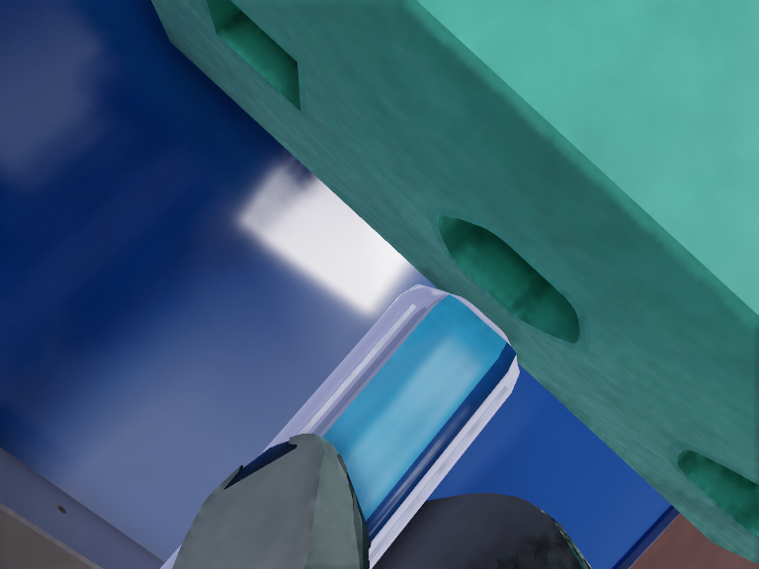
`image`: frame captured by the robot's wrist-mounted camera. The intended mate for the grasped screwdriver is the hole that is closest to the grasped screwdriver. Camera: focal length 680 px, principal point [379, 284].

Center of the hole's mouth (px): [505, 279]
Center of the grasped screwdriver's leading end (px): [474, 320]
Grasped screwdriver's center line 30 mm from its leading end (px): [350, 469]
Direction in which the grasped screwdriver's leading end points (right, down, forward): [0.65, -0.73, 0.22]
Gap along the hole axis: 7.2 mm
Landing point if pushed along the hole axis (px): [503, 287]

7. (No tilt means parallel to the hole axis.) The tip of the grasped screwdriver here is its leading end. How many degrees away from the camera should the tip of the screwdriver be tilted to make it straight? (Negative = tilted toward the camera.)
-4°

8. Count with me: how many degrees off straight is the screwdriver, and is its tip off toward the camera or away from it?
4 degrees, away from the camera.

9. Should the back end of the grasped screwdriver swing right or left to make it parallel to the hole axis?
Left

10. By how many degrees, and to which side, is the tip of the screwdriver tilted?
2° to the left

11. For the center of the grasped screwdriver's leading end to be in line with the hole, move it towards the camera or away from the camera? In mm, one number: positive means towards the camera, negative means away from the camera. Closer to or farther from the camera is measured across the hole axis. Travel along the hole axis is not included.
4.2
